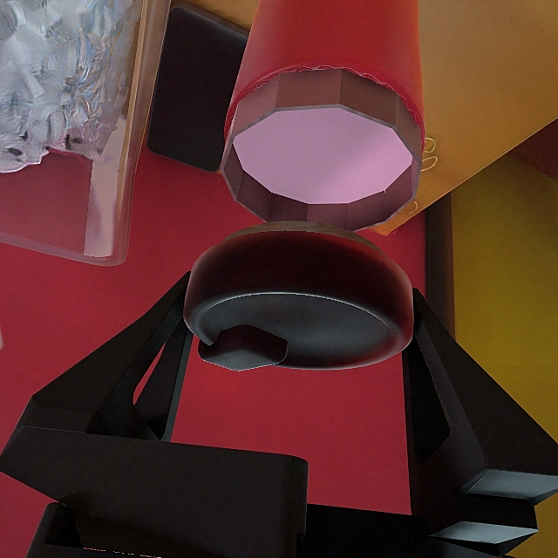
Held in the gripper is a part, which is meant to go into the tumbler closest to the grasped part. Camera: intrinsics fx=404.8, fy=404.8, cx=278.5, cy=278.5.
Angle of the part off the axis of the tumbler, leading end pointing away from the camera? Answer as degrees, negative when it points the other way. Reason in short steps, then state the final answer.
If it were straight, the part would be seen about 64° from end-on
It's seen about 61° from end-on
Its back end leans 64 - 61 = 3° closer to the camera, so its leading end points farther from the camera
Answer: 3
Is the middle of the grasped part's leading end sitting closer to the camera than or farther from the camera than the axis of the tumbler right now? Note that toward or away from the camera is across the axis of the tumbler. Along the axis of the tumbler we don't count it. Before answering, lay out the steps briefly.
Leading end at (300, 274), tumbler at (318, 183)
Gap along the axis ≈ 32.1 mm
Pushed straight in, it lands at (307, 208)
Its miss has a component of 26.4 px farther from the camera
Scale that way ≈ 1.47 px/mm
Offset = 26.4 / 1.47 = 18.0 mm
Answer: farther
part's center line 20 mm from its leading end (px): (296, 321)
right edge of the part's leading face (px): (391, 283)
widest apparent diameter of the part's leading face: 182 px
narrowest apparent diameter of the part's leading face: 89 px
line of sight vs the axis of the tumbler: 52°
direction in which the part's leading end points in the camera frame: [0.11, -0.88, 0.47]
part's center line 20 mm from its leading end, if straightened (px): (295, 322)
